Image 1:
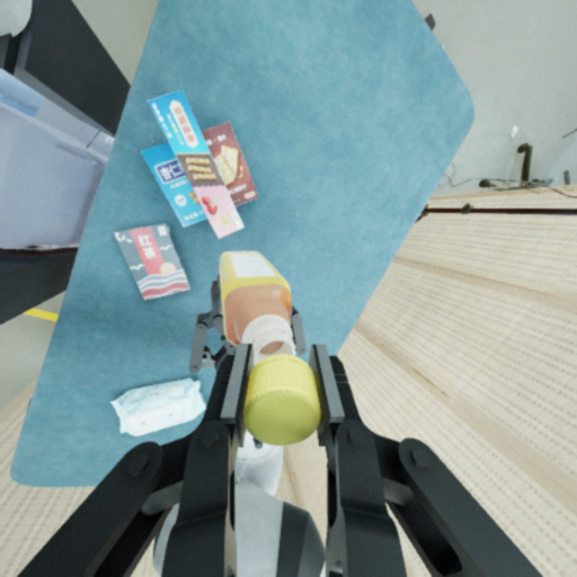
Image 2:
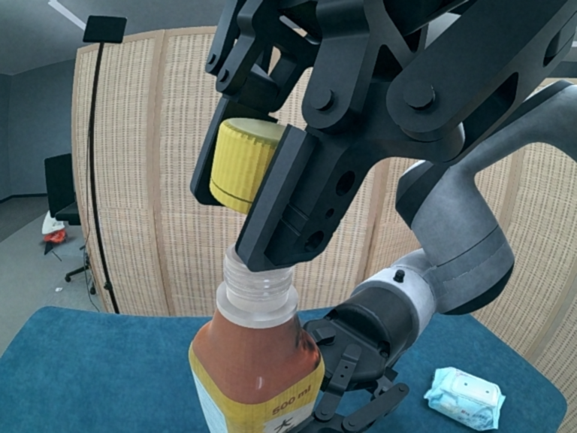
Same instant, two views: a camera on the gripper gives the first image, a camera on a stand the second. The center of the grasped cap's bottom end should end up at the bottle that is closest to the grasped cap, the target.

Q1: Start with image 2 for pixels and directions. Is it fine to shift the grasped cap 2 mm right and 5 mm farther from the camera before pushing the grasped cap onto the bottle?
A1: Not yet. Tilt the grasped cap's rear end 9° left and 12° farther from the camera, pivoting on its leading end. Then make that move, and push it straight on.
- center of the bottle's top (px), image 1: [275, 357]
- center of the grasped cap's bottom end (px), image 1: [281, 380]
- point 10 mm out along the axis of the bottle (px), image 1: [279, 368]
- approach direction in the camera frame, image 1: [-0.30, -0.33, 0.90]
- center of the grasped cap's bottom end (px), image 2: [257, 193]
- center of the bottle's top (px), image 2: [259, 252]
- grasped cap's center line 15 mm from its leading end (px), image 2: [267, 149]
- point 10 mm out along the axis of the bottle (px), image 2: [260, 227]
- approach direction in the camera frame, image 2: [-0.09, 0.95, 0.30]
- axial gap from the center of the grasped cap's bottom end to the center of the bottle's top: 23 mm
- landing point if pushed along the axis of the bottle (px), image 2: [253, 258]
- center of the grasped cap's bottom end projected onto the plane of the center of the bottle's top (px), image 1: [270, 351]

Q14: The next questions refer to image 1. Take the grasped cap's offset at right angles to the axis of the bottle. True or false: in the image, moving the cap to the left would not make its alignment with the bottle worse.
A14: False

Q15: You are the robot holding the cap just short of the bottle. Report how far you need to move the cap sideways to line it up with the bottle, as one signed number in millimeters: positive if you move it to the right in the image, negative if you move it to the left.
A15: +1 mm
